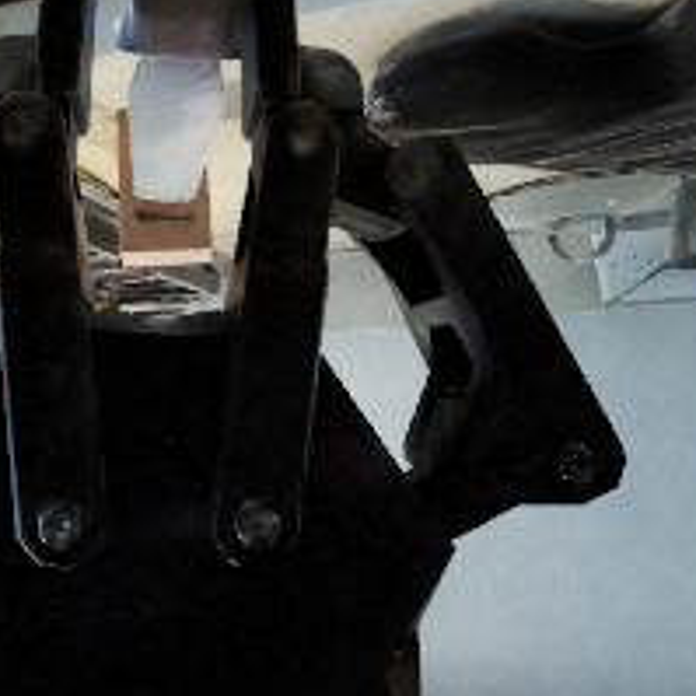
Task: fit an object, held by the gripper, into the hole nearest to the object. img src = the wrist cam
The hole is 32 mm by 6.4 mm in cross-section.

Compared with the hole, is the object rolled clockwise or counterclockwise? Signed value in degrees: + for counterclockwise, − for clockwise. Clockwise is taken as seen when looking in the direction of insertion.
-5
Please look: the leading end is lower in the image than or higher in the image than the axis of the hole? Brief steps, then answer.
Leading end at [165, 200], hole at [163, 215]
Gap along the axis ≈ 52.3 mm
Pushed straight in, it lands at [164, 225]
Its miss has a component of 10.3 px down in the image
Scale that way ≈ 1.87 px/mm
Offset = 10.3 / 1.87 = 5.5 mm
Answer: Lower
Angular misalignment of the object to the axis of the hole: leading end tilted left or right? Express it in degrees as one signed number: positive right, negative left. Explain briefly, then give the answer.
Leading end at [165, 200]
50 mm back along its center line: [167, 168]
If it were straight, that would be at [165, 166]
The difference has a component of 1.2 px right
At about 2.63 px/mm, that's 1.2 / 2.63 = 0.5 mm
Its tail end leans asin(0.5 / 50) = 1° that way, so its leading end points left
Answer: -1
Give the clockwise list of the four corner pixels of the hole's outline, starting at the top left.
[133, 210], [194, 208], [194, 220], [133, 222]
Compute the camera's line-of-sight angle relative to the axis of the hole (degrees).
14°
